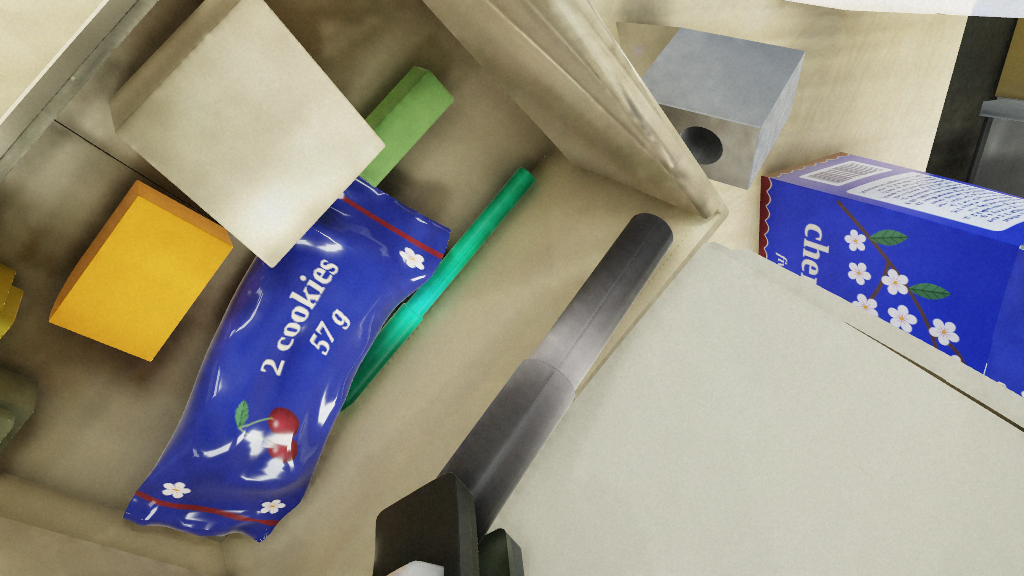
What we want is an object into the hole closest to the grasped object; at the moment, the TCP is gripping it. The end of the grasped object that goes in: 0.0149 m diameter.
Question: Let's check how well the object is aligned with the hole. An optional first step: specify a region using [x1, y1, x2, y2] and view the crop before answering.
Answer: [520, 30, 830, 340]
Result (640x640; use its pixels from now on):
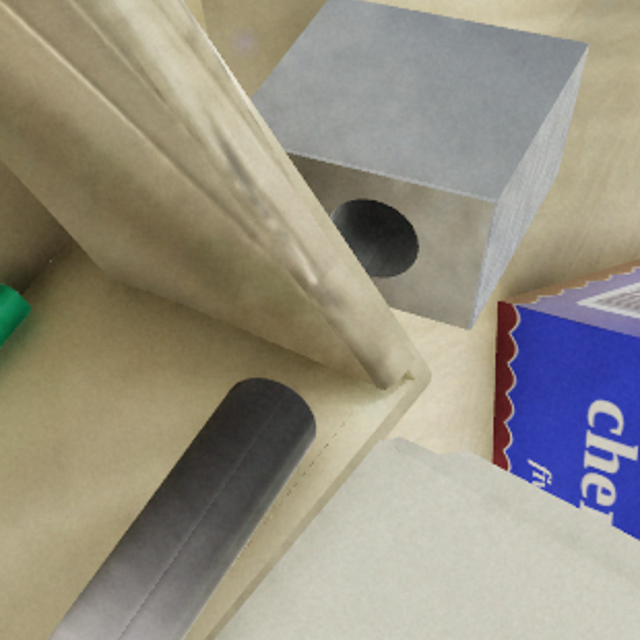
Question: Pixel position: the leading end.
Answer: (272, 414)
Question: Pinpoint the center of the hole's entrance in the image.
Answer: (372, 239)
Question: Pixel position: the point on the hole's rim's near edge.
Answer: (392, 207)
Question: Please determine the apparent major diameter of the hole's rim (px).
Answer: 96 px
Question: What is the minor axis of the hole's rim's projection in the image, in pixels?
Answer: 74 px
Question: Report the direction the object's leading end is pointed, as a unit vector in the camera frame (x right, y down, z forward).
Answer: [0.54, -0.67, 0.51]
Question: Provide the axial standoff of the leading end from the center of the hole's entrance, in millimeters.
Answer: 46.8 mm
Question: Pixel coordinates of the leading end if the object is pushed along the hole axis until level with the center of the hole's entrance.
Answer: (389, 231)
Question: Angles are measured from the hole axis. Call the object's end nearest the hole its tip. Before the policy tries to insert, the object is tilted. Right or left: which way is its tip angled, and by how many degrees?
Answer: Right, 2 degrees
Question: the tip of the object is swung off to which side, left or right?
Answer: right
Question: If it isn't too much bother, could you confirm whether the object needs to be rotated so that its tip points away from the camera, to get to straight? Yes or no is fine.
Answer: No
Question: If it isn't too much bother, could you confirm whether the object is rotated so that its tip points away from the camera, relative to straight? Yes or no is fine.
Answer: Yes
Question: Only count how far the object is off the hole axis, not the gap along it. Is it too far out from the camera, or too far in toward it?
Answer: Too far in toward the camera, 3.5 mm.
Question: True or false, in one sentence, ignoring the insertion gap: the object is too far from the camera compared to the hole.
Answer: False, it is not too far from the camera.
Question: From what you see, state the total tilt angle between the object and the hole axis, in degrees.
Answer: 3 degrees
